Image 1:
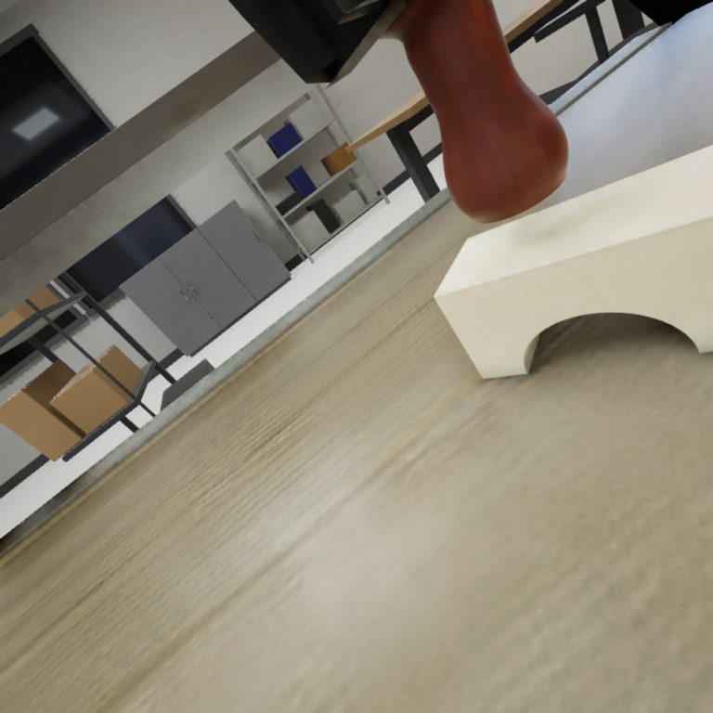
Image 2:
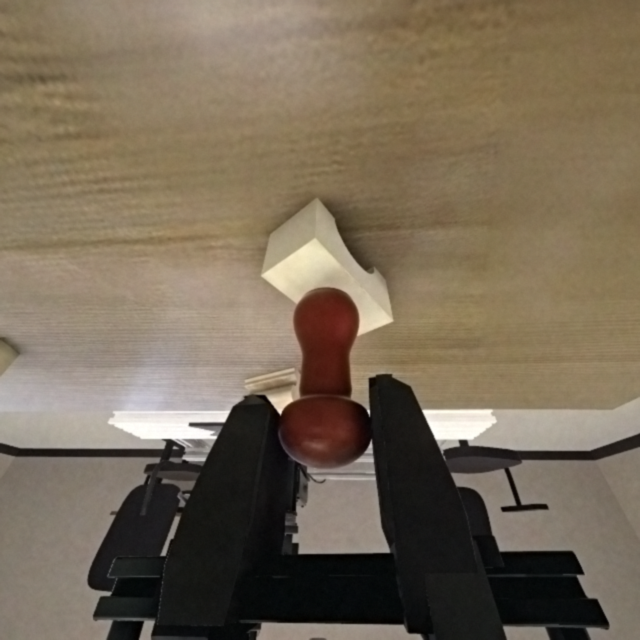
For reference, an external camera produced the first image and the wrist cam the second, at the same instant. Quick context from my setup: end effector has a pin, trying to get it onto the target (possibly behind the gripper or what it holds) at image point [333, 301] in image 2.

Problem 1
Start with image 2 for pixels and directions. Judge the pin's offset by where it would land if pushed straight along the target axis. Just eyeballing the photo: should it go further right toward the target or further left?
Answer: It should go further right.
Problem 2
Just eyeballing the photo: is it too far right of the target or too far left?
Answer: It's too far left.
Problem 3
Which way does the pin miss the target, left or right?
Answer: left
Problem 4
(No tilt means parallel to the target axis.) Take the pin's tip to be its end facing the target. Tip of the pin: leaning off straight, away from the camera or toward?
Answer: Toward
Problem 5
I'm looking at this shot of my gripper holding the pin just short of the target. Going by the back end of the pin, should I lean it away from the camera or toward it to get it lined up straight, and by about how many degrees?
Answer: Toward the camera, 3°
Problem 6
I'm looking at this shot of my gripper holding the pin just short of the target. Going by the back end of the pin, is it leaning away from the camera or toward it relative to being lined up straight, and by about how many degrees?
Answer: Away from the camera, 3°
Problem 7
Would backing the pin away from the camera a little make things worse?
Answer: No
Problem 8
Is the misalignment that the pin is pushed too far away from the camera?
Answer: No
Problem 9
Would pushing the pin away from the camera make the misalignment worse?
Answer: No
